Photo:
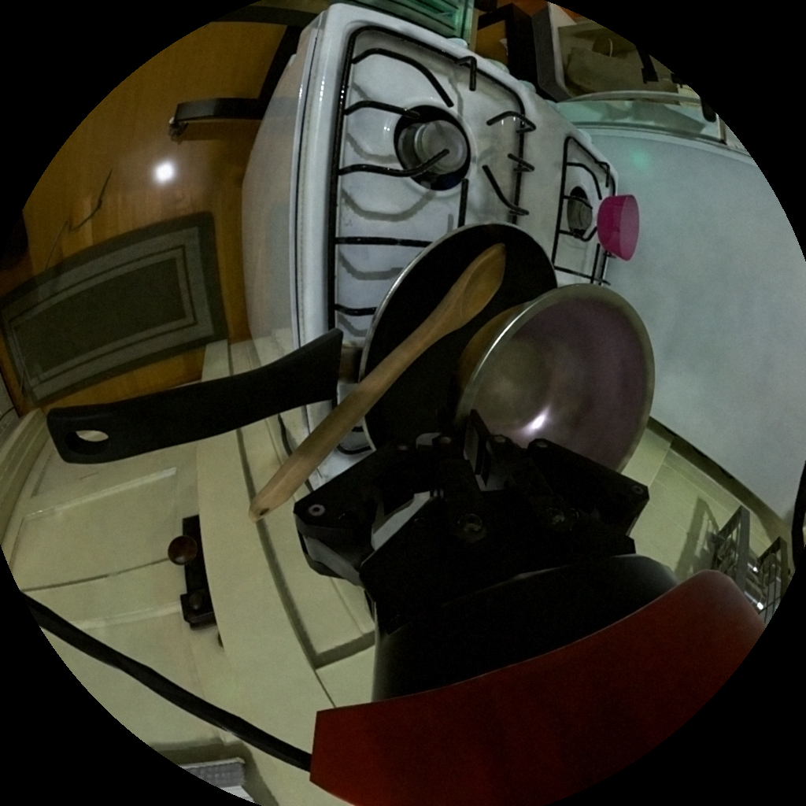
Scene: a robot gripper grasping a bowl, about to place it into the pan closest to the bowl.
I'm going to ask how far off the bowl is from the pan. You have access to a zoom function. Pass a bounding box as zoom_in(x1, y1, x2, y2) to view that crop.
zoom_in(240, 100, 670, 530)
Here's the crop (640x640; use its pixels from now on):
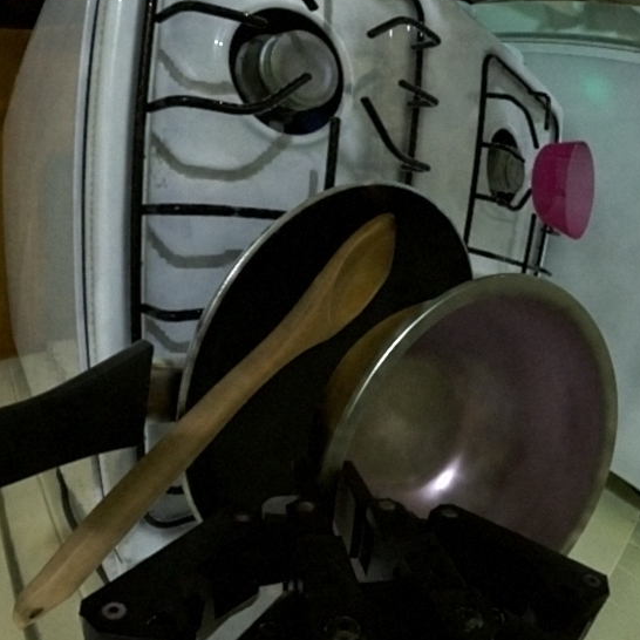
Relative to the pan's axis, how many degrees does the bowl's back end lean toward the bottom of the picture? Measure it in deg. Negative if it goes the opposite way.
0
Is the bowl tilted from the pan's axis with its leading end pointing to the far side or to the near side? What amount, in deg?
25° to the far side
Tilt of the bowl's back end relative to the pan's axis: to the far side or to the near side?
near side
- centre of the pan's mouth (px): [368, 394]
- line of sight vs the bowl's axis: 36°
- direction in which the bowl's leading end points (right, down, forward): [-0.18, -0.35, 0.92]
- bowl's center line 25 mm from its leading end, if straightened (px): [437, 444]
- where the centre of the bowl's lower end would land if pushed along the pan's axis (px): [364, 400]
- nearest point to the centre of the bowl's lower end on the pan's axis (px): [409, 417]
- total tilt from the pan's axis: 25°
